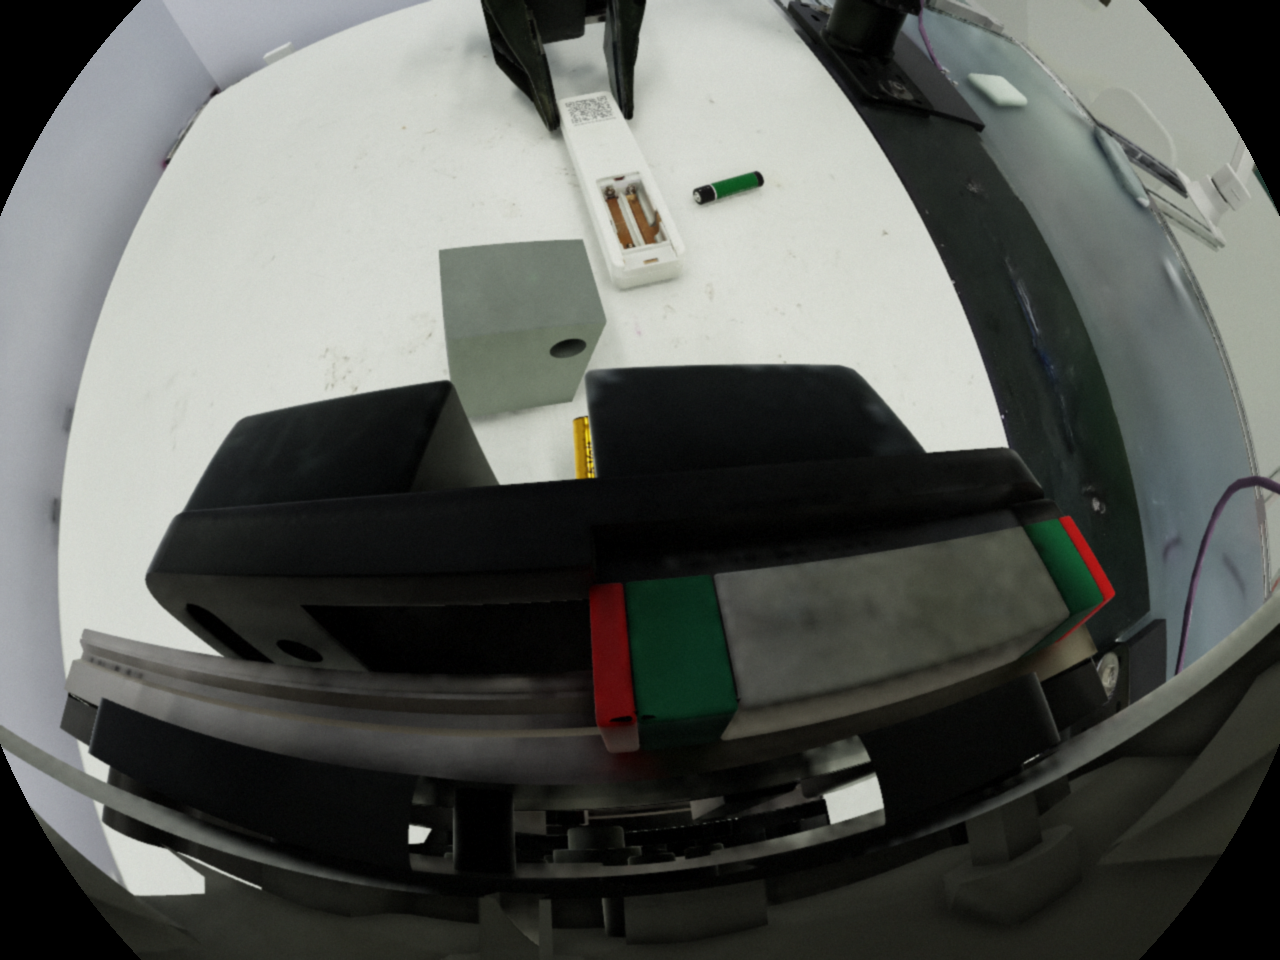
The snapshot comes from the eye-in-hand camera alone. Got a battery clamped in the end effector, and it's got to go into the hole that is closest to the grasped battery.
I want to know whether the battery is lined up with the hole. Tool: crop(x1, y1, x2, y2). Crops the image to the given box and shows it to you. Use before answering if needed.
crop(450, 270, 690, 510)
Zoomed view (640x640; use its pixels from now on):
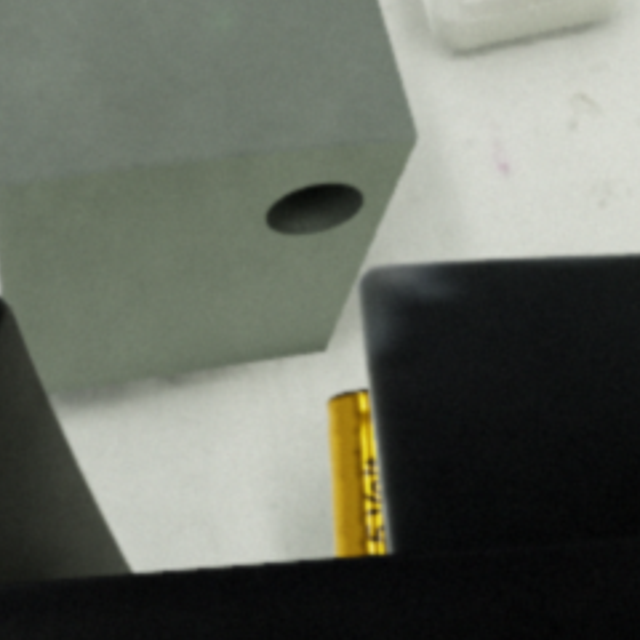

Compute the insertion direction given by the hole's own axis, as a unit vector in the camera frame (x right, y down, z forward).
[-0.26, -0.95, 0.19]

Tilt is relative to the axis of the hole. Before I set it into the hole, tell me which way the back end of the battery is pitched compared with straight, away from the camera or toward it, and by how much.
Away from the camera by 6°

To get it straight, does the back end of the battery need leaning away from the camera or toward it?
Toward the camera

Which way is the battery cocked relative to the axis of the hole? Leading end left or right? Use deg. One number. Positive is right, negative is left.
11

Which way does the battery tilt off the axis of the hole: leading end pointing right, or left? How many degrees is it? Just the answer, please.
Right, 11 deg

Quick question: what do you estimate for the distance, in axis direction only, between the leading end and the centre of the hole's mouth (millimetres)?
26.3 mm

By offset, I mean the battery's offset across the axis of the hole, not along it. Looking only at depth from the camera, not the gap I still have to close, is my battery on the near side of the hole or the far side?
It's on the far side.

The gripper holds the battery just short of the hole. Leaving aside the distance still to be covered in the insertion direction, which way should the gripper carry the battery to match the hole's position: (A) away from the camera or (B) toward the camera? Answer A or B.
B

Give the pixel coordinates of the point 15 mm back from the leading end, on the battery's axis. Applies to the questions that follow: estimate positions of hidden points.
(373, 516)

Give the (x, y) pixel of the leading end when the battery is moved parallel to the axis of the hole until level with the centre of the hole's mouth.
(321, 217)

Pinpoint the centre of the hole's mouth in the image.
(314, 209)

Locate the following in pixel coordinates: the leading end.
(366, 397)

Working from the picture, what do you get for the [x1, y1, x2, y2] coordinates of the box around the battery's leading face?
[325, 387, 407, 407]

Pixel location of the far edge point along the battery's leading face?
(369, 407)
